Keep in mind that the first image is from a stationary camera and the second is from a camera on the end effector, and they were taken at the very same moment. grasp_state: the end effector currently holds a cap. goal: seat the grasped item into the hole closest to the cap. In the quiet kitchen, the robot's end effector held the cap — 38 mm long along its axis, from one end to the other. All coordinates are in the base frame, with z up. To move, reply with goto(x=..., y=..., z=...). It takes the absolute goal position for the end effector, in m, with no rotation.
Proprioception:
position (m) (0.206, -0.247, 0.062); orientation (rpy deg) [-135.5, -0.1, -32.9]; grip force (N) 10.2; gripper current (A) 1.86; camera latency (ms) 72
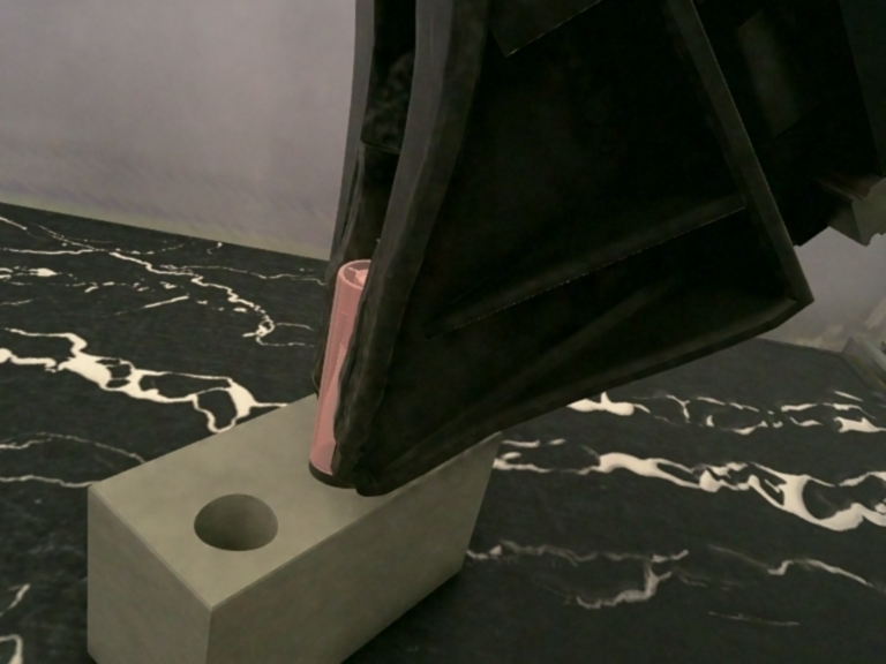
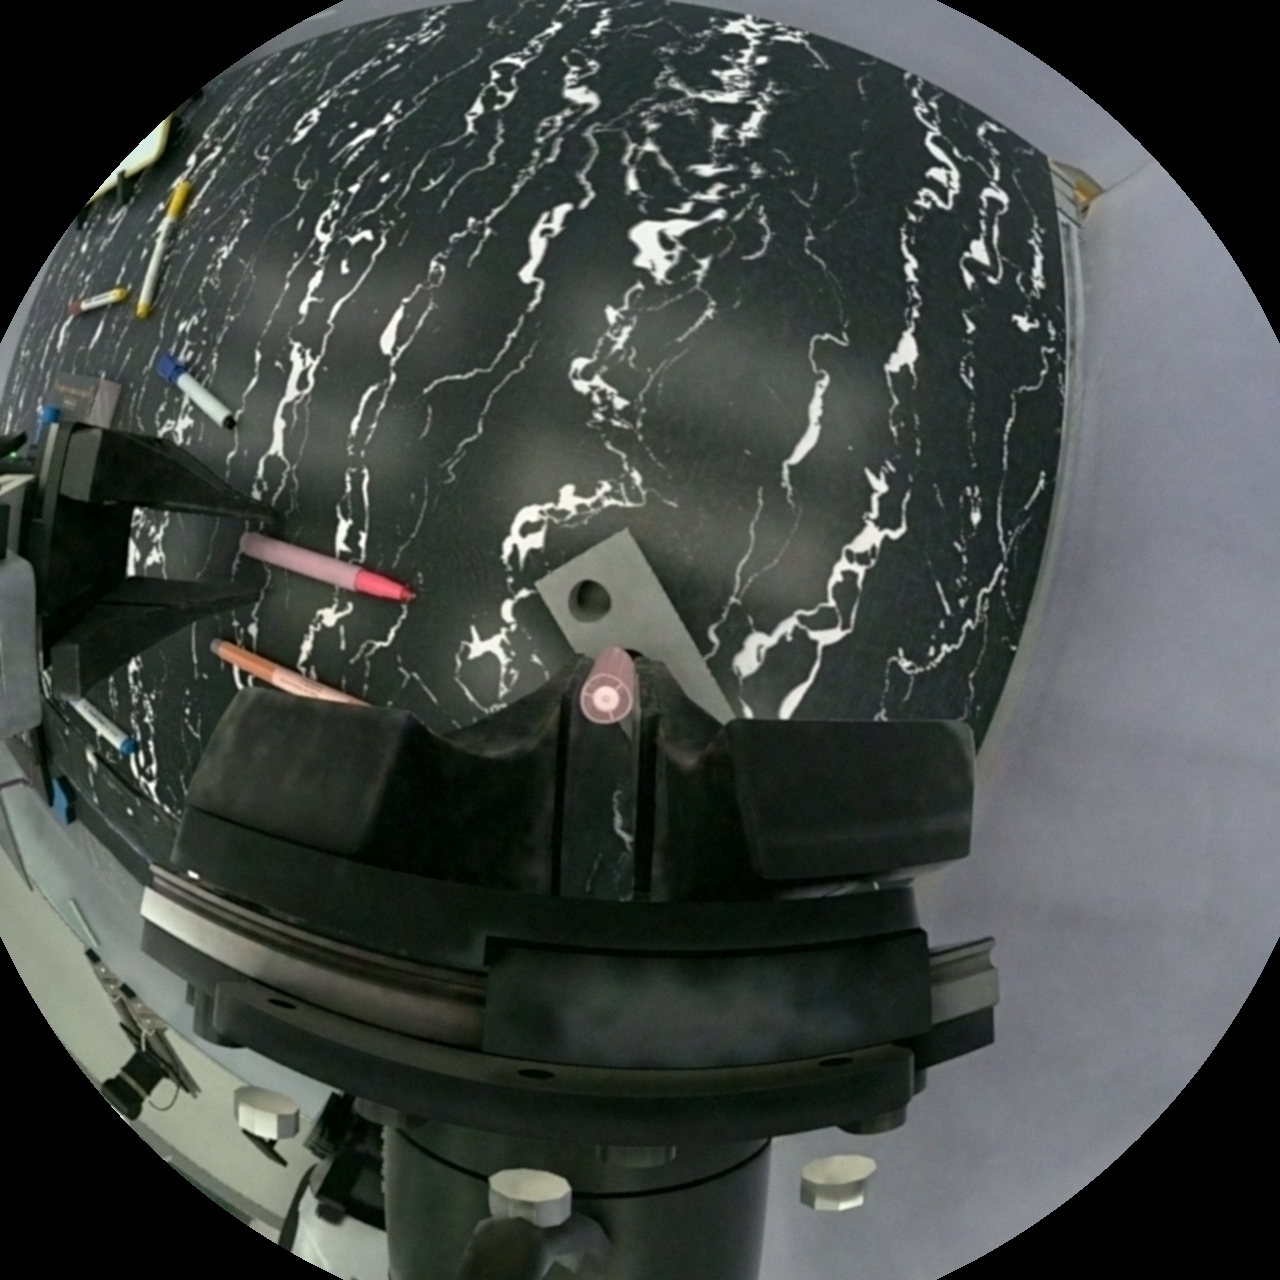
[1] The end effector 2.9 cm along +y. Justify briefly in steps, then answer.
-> Now at (0.206, -0.247, 0.062)
Move by (0.000, 0.029, 0.000)
x: 0.206 + 0.000 = 0.206
y: -0.247 + 0.029 = -0.218
z: 0.062 + 0.000 = 0.062
So: goto(x=0.206, y=-0.218, z=0.062)
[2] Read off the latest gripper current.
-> 1.86 A
